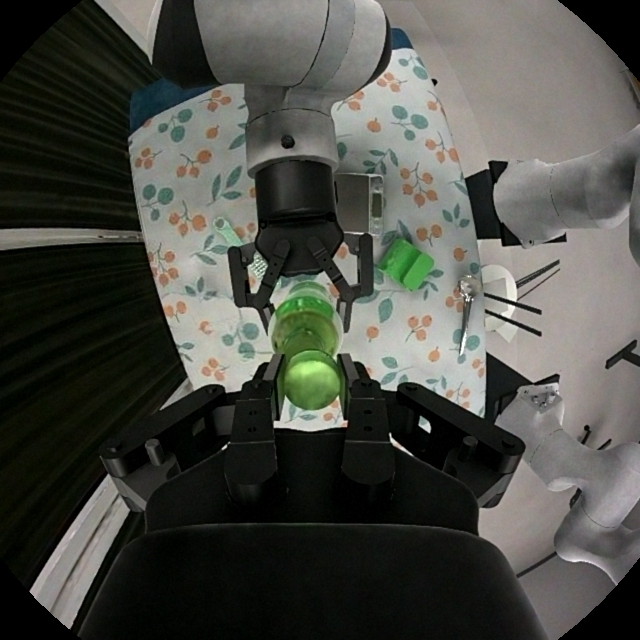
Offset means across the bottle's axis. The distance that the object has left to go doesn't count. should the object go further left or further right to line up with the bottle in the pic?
further left
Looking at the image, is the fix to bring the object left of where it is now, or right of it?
The fix is to bring it left.
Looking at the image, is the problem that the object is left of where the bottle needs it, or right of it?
It's right of it.
